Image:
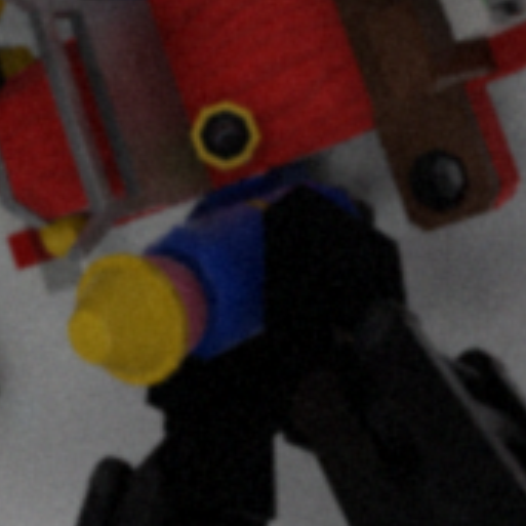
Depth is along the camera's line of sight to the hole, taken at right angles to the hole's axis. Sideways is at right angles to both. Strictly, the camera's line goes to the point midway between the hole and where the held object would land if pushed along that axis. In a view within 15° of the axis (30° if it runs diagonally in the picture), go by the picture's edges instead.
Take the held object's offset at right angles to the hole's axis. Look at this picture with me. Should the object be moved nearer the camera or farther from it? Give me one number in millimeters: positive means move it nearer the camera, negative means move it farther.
+1.8 mm
